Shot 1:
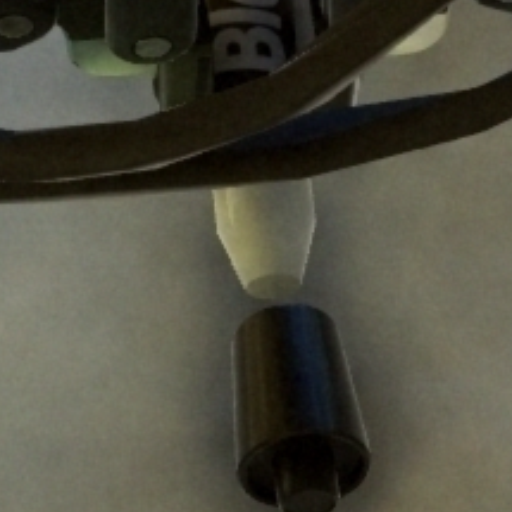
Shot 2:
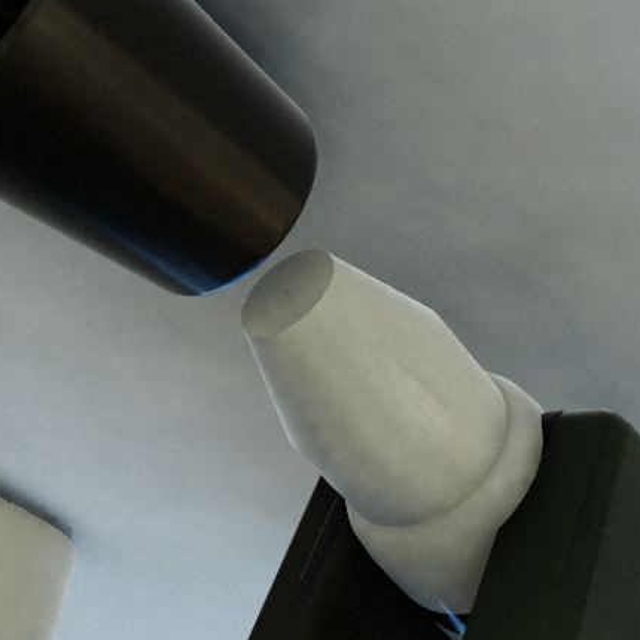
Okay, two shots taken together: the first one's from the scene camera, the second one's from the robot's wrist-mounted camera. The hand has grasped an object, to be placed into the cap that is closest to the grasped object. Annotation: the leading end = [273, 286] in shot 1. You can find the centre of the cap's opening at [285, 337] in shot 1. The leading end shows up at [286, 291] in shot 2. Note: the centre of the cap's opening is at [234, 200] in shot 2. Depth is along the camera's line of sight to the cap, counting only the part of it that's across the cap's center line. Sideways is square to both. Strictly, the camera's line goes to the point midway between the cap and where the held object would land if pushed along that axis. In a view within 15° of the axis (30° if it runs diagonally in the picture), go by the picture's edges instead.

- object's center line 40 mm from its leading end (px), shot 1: [246, 53]
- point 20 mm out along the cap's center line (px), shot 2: [404, 328]
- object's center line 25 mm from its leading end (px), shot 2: [466, 492]
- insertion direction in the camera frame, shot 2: [-0.61, -0.52, -0.60]
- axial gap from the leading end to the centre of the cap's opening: 6.1 mm
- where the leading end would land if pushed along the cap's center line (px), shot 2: [227, 249]
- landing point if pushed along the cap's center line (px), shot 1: [278, 319]

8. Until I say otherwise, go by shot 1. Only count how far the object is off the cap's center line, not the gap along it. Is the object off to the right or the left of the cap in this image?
The left

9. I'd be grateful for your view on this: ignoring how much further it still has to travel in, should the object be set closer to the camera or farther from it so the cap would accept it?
farther

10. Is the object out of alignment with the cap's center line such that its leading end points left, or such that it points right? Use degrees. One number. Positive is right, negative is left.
-1

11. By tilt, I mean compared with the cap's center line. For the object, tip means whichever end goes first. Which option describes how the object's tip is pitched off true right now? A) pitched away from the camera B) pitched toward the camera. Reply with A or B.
A

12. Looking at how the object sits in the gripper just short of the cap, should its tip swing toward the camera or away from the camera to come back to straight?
Its tip should swing 12° toward the camera.
